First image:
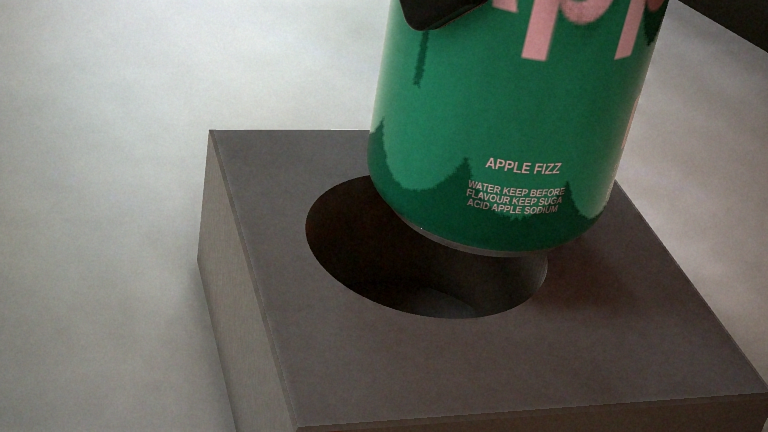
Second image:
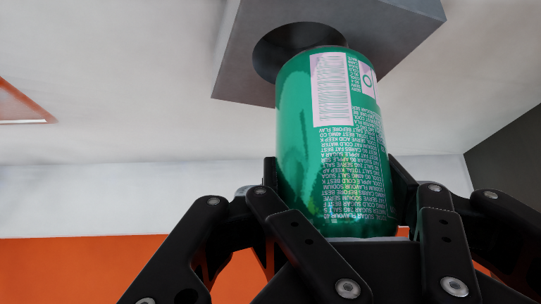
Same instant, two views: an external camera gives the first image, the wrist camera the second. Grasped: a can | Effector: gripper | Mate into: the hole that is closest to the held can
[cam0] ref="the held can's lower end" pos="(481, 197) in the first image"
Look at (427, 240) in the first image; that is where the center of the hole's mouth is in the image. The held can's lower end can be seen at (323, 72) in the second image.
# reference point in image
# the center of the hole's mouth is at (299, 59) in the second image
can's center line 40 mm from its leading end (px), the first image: (515, 48)
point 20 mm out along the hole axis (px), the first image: (442, 169)
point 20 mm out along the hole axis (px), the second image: (301, 86)
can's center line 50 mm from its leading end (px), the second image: (329, 149)
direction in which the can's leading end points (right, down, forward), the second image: [0.01, -0.92, 0.38]
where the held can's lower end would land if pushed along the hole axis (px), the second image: (321, 59)
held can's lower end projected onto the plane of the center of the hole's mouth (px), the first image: (473, 229)

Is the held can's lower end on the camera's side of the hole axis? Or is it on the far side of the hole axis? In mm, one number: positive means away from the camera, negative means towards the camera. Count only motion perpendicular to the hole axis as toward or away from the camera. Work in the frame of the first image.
9

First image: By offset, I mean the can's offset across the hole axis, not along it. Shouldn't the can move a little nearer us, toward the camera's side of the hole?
Yes

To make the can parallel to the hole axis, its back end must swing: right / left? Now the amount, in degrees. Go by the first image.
right, 1°

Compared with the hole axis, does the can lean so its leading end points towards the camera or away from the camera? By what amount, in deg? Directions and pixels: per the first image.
away, 2°

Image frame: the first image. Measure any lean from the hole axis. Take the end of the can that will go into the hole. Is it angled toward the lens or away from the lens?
Away from the lens

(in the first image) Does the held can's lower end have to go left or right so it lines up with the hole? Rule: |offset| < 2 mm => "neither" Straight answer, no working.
left

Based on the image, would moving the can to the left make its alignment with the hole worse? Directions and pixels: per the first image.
No

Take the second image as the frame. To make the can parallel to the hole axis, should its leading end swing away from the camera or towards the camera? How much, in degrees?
0°
